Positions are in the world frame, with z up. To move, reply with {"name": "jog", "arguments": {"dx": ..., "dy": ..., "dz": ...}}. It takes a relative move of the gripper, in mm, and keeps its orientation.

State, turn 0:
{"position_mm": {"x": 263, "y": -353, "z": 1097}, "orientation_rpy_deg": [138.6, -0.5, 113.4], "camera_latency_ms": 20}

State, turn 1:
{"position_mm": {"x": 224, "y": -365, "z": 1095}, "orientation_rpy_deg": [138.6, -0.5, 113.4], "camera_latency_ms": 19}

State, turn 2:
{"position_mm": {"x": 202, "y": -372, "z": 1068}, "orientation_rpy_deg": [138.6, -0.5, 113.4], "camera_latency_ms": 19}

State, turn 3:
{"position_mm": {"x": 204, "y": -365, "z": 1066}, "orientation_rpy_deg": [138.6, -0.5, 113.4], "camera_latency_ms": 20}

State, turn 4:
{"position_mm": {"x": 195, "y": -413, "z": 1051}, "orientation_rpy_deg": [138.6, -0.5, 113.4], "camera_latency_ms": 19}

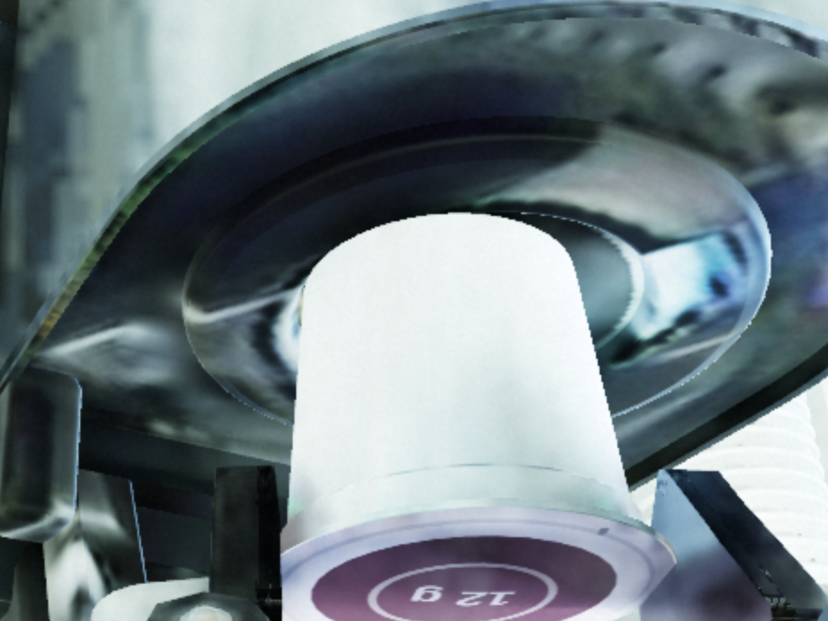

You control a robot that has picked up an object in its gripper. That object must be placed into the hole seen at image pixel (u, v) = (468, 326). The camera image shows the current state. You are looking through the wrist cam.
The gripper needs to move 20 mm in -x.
{"name": "jog", "arguments": {"dx": -20, "dy": 0, "dz": 0}}

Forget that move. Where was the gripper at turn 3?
{"x": 204, "y": -365, "z": 1066}
